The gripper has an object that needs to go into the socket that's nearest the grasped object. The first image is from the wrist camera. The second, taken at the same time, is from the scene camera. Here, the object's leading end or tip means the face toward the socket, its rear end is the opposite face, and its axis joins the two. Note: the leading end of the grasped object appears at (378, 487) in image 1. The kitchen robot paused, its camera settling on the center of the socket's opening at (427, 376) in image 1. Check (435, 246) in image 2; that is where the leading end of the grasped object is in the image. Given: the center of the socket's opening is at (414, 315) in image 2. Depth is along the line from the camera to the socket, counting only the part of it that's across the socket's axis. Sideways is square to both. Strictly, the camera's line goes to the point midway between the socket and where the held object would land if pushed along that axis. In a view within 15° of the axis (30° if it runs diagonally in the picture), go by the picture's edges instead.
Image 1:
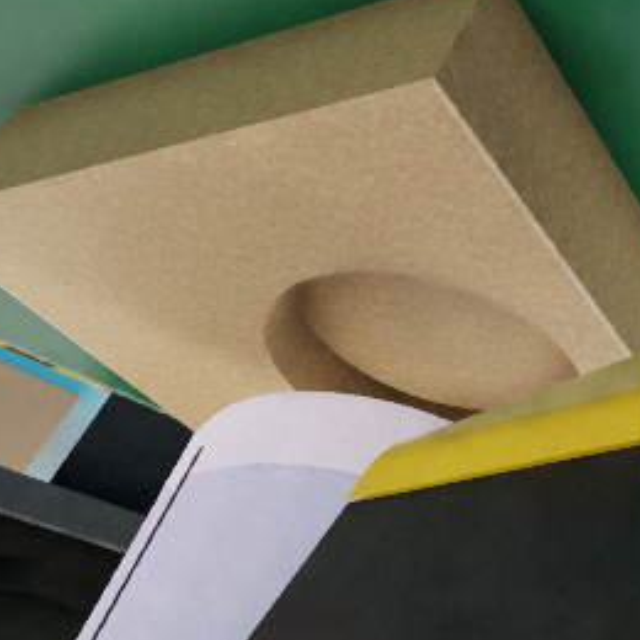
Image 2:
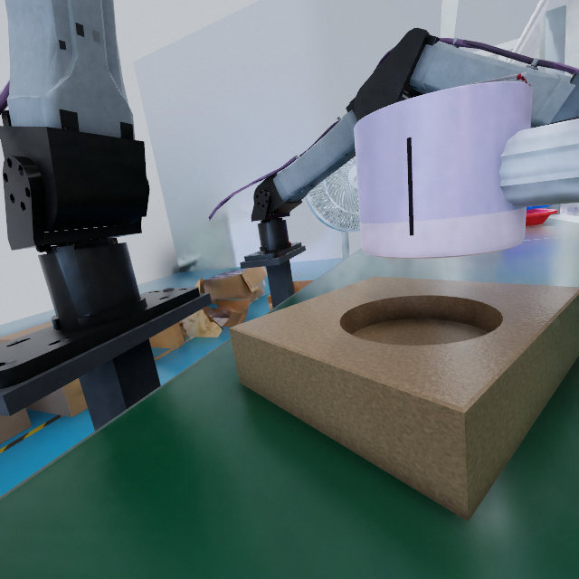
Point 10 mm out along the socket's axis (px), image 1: (410, 417)
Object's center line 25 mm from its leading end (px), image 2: (434, 187)
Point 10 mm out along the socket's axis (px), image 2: (412, 294)
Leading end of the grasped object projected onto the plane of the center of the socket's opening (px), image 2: (438, 312)
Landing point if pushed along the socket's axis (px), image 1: (435, 349)

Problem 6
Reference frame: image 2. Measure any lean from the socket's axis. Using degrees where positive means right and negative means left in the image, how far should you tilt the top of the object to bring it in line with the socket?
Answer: -2°

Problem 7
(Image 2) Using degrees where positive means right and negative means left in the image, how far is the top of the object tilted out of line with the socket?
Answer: 2°
